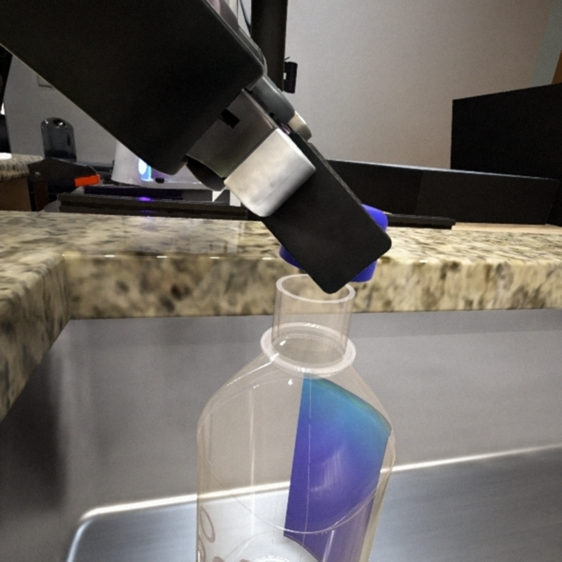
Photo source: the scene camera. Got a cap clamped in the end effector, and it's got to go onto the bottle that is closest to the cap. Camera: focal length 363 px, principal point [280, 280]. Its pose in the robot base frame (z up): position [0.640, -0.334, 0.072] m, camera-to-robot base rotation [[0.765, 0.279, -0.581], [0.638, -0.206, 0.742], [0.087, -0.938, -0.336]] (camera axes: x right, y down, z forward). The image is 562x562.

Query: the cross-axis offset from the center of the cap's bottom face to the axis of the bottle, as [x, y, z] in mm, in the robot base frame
[-1.3, -1.7, 0.0]
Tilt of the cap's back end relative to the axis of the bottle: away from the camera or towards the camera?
away
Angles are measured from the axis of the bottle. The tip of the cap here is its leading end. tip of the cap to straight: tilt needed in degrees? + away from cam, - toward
+2°
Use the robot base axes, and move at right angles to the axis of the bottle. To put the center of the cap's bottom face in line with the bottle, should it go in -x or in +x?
-x
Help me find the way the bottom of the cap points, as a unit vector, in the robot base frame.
[-0.10, -0.11, -0.99]
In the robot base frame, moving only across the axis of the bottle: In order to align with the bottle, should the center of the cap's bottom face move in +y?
no
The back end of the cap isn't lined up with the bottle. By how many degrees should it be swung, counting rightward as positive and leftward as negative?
-8°
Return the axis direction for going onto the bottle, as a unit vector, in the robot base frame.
[0.00, 0.00, -1.00]
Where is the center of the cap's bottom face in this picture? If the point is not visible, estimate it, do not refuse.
[324, 264]
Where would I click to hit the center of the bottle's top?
[315, 287]
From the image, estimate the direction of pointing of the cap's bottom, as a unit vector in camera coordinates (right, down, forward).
[-0.23, 0.92, 0.31]
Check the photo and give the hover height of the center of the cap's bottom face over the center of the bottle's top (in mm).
7.7 mm
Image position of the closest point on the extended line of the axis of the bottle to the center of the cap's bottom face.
[318, 264]
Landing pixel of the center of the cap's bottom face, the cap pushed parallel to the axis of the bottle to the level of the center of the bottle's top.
[321, 287]
